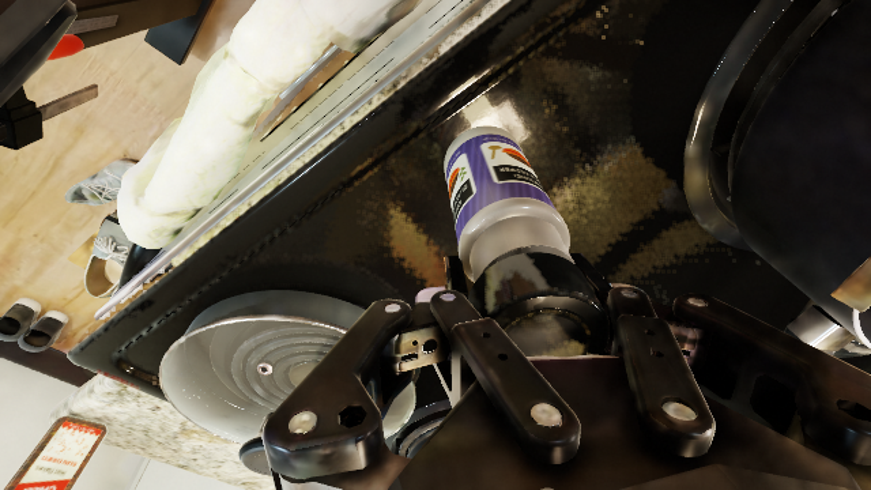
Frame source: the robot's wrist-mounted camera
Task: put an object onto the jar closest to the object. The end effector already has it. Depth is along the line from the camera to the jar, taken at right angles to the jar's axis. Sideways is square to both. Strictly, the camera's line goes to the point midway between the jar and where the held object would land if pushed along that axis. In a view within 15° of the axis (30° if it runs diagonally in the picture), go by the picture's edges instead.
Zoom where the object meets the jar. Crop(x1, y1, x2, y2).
crop(400, 170, 600, 370)
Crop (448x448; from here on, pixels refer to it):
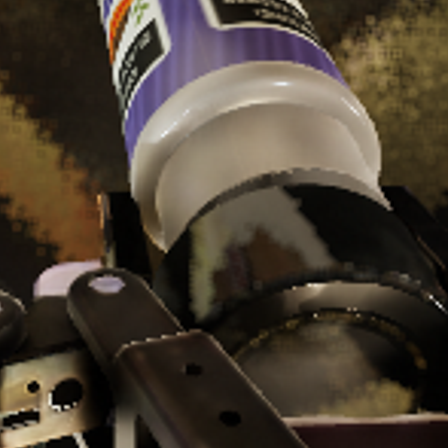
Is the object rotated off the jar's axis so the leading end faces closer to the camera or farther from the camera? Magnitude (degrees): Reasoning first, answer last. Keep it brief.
If it were straight, the object would be seen about 49° from end-on
It's seen about 43° from end-on
Its back end leans 49 - 43 = 6° closer to the camera, so its leading end points farther from the camera
Final answer: Farther, 6°
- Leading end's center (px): (284, 294)
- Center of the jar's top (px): (282, 257)
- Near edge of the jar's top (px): (254, 176)
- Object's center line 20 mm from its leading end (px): (315, 384)
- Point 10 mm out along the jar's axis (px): (298, 300)
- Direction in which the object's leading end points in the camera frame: [-0.02, -0.53, 0.85]
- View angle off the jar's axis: 47°
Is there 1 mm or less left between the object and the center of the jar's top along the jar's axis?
No
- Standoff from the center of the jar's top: 6.3 mm
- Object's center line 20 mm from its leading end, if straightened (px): (318, 393)
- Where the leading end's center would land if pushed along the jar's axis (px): (275, 267)
